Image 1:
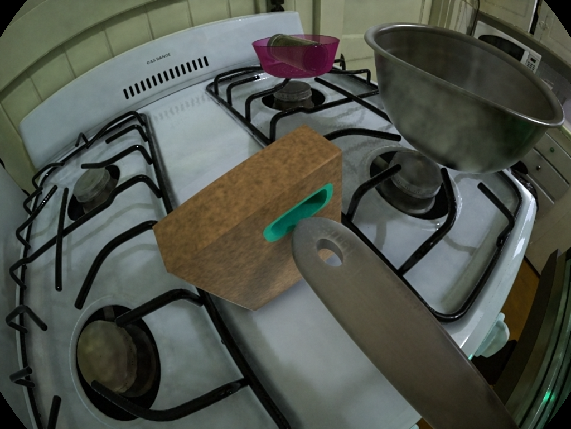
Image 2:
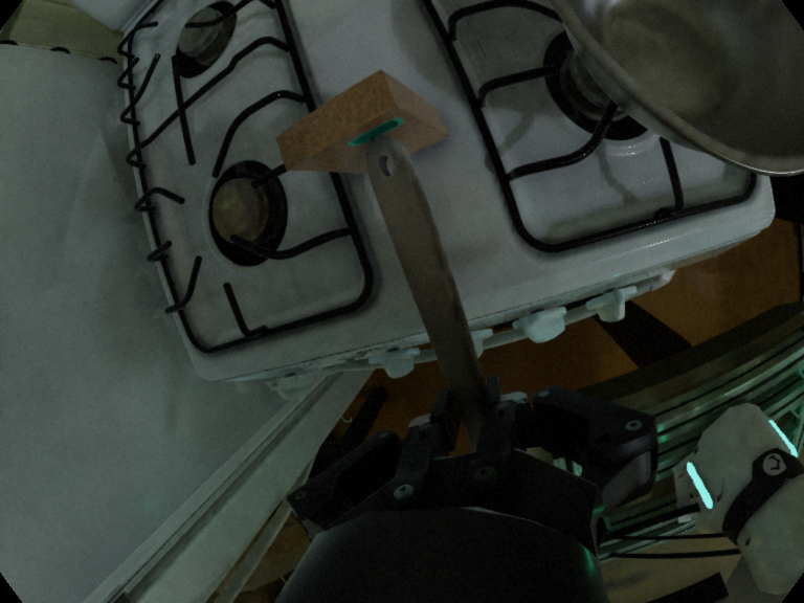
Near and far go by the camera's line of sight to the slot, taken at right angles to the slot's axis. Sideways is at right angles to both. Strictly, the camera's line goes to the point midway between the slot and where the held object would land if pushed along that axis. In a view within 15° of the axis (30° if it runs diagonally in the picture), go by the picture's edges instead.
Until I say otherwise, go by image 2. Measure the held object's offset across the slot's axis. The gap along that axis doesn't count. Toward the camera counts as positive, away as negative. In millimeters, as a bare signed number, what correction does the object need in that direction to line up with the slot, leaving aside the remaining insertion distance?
5.0
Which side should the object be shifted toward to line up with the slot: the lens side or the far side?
the lens side
